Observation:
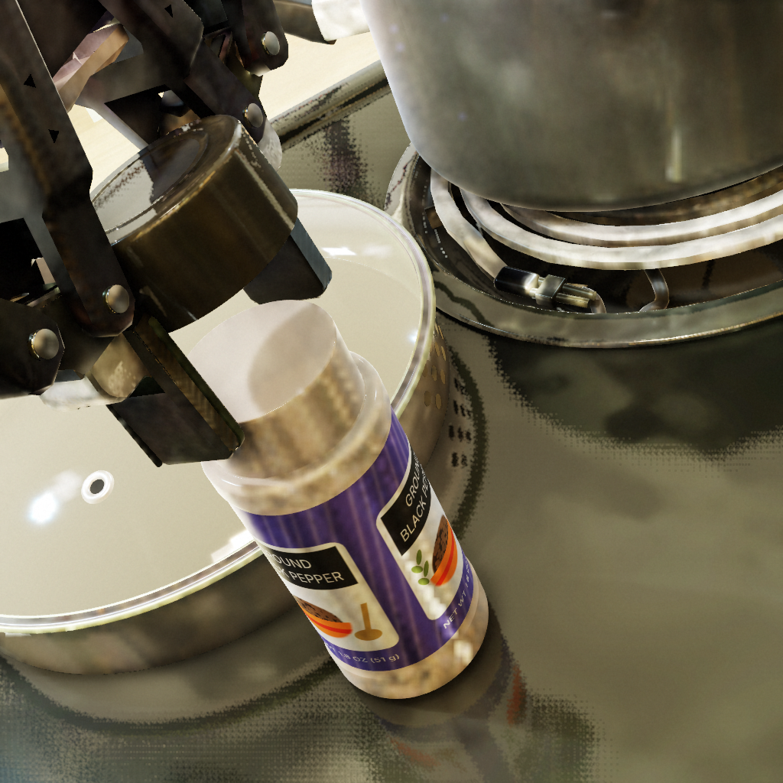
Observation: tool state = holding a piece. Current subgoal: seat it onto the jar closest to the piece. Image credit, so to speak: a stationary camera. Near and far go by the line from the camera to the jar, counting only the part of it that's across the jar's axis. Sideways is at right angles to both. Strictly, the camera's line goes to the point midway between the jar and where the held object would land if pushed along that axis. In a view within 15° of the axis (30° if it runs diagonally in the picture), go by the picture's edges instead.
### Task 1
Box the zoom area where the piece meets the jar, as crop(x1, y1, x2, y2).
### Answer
crop(30, 160, 420, 550)
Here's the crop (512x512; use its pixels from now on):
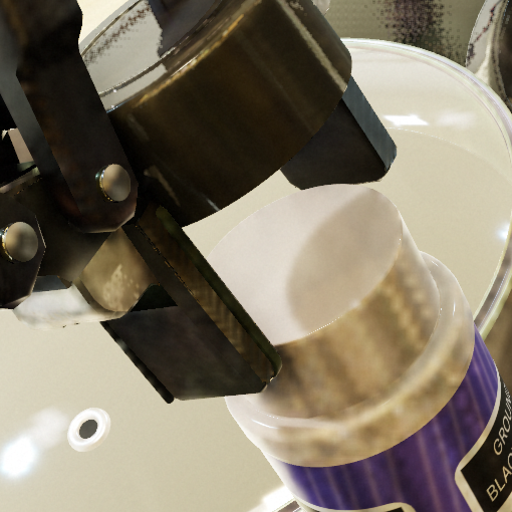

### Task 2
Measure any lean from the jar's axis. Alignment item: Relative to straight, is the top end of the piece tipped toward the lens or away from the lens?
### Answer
The top end is tipped 8.8° away from the lens.

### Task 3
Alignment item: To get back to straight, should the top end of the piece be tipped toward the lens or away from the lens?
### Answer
The top end should be tipped 8.8° toward the lens.

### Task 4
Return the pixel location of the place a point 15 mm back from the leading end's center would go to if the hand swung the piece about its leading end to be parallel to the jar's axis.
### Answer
(189, 57)

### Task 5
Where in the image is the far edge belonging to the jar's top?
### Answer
(262, 204)

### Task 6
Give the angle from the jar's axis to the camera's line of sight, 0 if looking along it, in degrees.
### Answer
54.2

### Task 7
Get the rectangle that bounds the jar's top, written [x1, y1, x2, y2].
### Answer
[190, 183, 401, 346]

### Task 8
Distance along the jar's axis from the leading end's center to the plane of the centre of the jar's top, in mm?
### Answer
25 mm

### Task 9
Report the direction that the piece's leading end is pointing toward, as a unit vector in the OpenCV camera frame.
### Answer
[0.50, 0.68, 0.54]

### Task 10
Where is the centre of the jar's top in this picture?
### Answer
(294, 260)

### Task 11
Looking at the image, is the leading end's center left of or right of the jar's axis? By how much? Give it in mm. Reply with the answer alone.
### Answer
2 mm right

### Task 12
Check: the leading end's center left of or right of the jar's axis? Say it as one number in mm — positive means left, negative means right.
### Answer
-2

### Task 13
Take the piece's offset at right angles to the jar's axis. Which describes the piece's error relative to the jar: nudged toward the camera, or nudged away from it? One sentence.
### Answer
It's nudged away from the camera.

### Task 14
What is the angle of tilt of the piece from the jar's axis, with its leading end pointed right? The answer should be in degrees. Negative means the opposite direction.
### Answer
8.4

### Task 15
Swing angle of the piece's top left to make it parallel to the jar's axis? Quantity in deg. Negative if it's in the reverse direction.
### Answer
-8.4

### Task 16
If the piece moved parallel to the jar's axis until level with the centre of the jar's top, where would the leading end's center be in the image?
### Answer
(299, 249)

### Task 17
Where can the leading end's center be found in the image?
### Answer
(233, 134)
